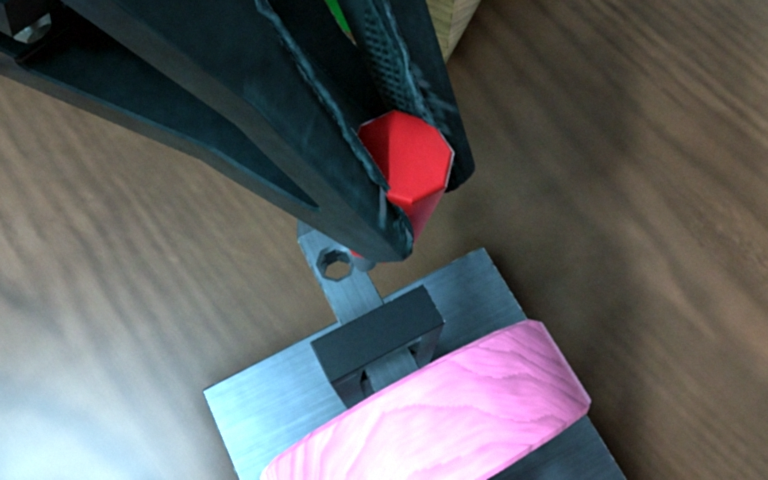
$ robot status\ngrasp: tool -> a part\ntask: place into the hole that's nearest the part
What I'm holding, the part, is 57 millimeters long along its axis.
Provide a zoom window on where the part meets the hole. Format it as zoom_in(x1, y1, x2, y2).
zoom_in(280, 190, 430, 340)
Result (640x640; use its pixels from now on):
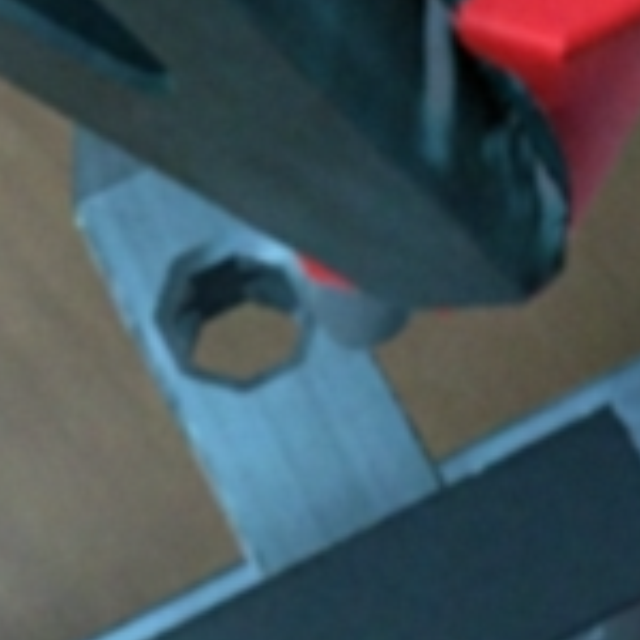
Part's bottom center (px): (350,330)
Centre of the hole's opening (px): (239,310)
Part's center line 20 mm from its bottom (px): (395,205)
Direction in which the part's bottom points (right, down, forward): [-0.14, 0.34, 0.93]
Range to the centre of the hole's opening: 15.1 cm
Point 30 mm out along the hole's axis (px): (187,105)
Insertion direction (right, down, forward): [0.01, 0.34, 0.94]
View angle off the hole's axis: 19°
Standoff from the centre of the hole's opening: 2.3 mm
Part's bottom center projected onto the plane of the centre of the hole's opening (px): (351,342)
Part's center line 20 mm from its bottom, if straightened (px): (333,203)
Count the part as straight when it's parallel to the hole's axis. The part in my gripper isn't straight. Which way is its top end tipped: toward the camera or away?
Toward the camera.
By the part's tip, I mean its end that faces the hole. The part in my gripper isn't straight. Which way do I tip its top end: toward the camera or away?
Away from the camera.
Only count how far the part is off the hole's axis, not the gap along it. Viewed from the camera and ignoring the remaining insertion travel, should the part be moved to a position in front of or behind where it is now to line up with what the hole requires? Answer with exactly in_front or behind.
behind
